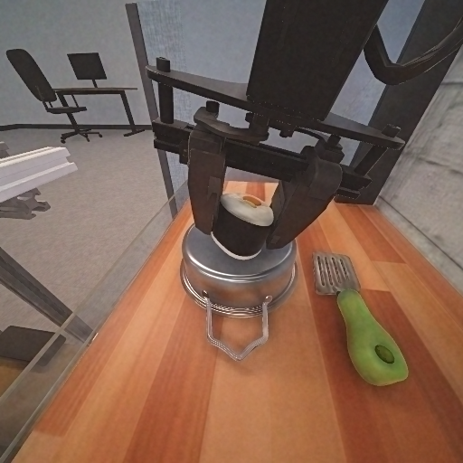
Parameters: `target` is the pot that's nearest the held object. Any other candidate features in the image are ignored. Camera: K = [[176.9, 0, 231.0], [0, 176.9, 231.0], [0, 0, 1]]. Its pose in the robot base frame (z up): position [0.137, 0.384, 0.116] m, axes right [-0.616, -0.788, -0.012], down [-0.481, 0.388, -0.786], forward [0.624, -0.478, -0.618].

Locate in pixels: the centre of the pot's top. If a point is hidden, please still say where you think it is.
(238, 234)
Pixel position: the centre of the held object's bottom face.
(236, 239)
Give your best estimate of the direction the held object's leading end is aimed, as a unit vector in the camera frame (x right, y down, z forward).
[-0.24, 0.79, 0.56]
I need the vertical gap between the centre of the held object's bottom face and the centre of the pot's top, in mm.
8.9 mm
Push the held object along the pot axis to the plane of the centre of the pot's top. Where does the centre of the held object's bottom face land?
(236, 249)
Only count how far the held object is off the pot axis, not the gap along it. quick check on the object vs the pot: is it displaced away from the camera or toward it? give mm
toward the camera, 16.2 mm
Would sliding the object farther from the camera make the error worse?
No
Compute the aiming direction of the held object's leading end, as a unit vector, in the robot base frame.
[0.11, 0.23, -0.97]
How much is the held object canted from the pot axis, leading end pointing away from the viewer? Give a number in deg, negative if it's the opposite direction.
-4
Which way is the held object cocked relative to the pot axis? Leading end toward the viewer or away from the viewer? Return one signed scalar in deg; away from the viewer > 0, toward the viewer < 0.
-4
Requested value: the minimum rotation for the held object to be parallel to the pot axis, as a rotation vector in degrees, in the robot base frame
[-13, 7, 0]
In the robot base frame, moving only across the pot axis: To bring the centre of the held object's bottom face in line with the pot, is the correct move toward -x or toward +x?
+x
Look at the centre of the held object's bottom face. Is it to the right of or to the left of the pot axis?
left
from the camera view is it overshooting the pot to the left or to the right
to the left
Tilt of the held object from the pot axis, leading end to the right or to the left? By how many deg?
left, 14 degrees
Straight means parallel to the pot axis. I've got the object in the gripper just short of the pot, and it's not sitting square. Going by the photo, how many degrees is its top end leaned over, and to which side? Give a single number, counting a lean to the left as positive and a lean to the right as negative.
-14°
